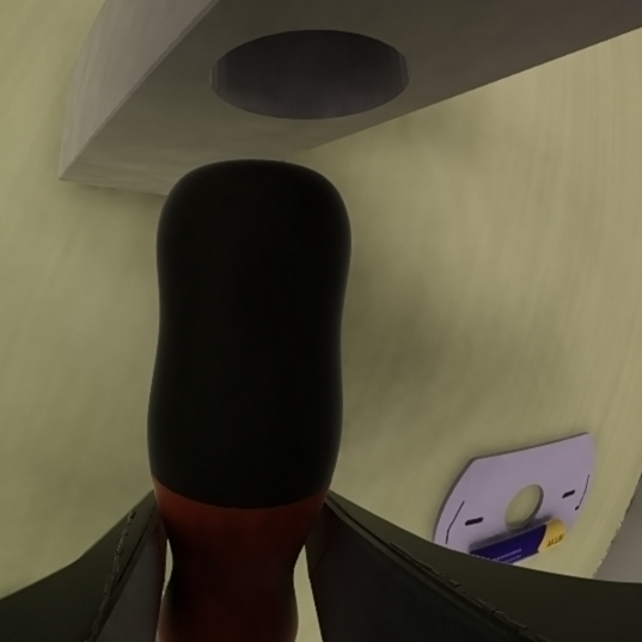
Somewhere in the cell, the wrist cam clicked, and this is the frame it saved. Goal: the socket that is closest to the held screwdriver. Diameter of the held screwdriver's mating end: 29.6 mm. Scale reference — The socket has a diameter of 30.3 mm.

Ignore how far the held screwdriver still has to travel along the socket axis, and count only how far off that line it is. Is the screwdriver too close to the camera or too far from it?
Too far

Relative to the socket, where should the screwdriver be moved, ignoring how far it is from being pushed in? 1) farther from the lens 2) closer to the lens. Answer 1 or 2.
2

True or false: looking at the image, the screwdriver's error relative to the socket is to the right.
False

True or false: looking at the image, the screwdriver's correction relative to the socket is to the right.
True
